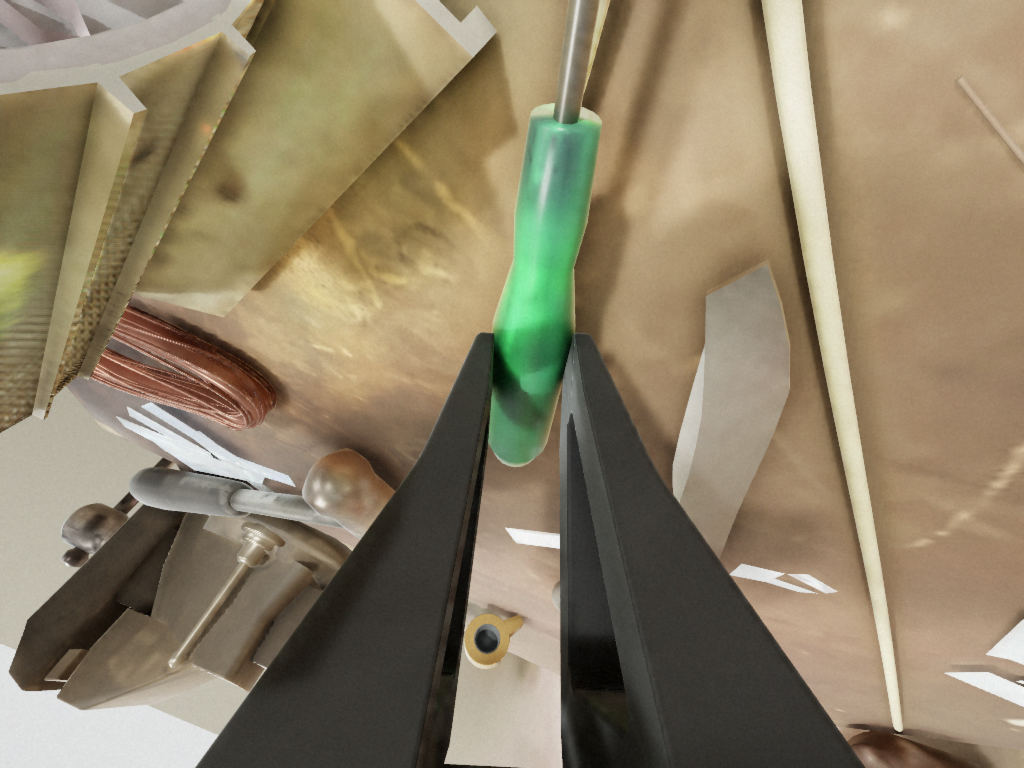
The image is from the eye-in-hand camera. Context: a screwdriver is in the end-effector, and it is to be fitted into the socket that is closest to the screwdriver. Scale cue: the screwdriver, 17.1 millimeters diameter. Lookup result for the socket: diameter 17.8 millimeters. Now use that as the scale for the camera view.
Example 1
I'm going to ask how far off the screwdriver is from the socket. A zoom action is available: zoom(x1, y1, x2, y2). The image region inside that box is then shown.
zoom(280, 270, 720, 710)
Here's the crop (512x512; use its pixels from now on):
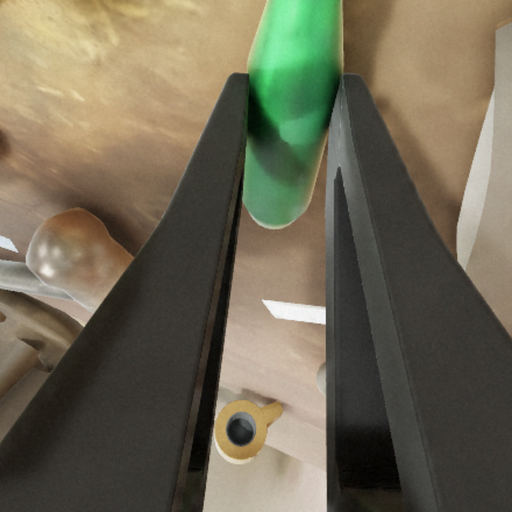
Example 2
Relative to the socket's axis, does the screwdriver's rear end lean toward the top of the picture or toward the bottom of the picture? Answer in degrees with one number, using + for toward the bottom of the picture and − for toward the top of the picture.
+3.4
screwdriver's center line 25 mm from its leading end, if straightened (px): (283, 148)
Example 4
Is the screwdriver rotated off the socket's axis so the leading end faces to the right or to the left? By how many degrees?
1.0° right
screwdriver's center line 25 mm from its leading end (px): (281, 153)
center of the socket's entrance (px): (241, 428)
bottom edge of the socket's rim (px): (240, 445)
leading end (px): (273, 208)
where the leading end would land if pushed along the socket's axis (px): (237, 416)
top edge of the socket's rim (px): (241, 412)
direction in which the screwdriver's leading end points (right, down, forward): [-0.07, 0.59, 0.80]
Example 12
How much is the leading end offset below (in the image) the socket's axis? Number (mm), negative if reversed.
-7.2
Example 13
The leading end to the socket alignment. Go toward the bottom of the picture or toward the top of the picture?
down
